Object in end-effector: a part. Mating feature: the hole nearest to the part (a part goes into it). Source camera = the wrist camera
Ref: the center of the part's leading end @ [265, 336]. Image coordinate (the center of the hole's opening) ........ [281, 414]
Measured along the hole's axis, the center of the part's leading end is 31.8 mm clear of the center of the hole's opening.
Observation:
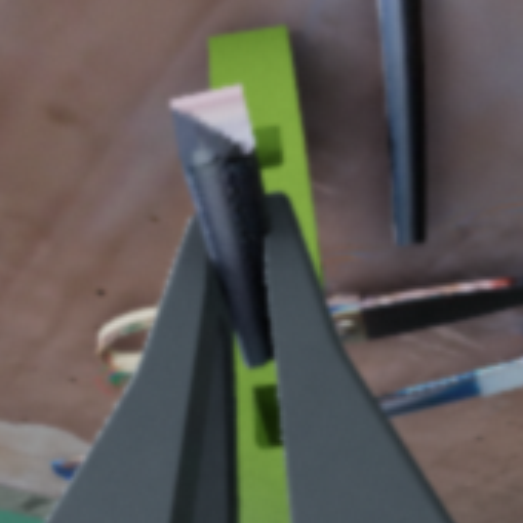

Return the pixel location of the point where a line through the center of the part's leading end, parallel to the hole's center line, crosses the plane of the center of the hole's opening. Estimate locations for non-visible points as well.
[284, 414]

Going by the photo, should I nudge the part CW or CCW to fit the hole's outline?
Nudge it 6° CW.

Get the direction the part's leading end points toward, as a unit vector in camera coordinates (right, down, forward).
[0.21, 0.62, 0.76]

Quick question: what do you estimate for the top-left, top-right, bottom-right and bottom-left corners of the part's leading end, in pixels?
[234, 313], [285, 302], [297, 359], [245, 370]

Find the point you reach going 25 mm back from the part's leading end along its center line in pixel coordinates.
[246, 258]

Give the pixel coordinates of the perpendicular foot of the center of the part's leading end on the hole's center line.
[262, 336]

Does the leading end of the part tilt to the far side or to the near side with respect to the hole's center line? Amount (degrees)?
2 deg to the far side

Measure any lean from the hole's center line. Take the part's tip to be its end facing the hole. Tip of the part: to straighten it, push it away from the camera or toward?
Toward

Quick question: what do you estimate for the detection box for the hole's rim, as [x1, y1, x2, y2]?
[252, 380, 311, 449]

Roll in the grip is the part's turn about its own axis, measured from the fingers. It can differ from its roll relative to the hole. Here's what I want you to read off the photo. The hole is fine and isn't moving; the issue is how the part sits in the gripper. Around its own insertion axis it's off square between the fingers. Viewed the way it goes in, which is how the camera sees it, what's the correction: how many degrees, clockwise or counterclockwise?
7 degrees clockwise

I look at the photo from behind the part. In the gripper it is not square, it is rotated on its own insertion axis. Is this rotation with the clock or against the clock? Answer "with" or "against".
against
